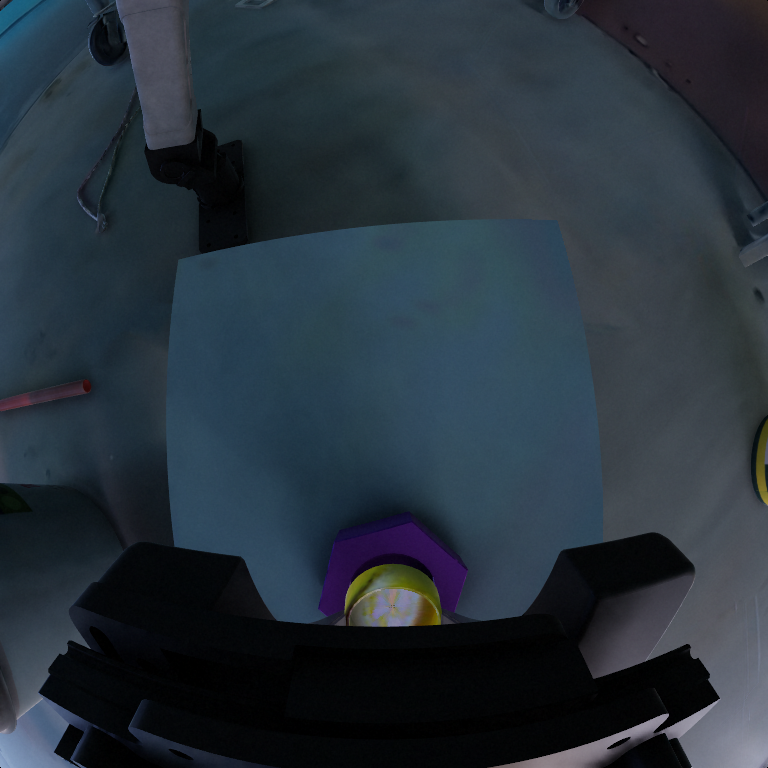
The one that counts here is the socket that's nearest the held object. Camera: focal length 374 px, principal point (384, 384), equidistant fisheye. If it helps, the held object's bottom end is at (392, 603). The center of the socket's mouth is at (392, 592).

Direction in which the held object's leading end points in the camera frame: [-0.01, 0.06, 1.00]
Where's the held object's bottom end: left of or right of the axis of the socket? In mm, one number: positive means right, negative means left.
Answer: -0.3
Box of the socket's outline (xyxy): [349, 553, 435, 628]
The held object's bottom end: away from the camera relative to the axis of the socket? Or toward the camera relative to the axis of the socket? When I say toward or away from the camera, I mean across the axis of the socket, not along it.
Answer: Toward
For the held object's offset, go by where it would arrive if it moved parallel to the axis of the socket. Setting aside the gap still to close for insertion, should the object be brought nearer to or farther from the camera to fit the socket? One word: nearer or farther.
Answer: farther
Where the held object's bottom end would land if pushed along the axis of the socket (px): (391, 586)
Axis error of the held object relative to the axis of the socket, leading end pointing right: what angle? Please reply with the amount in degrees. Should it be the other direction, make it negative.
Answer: 0
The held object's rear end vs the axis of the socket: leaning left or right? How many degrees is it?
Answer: 0°
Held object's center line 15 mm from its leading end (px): (393, 622)
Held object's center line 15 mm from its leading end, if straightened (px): (393, 619)
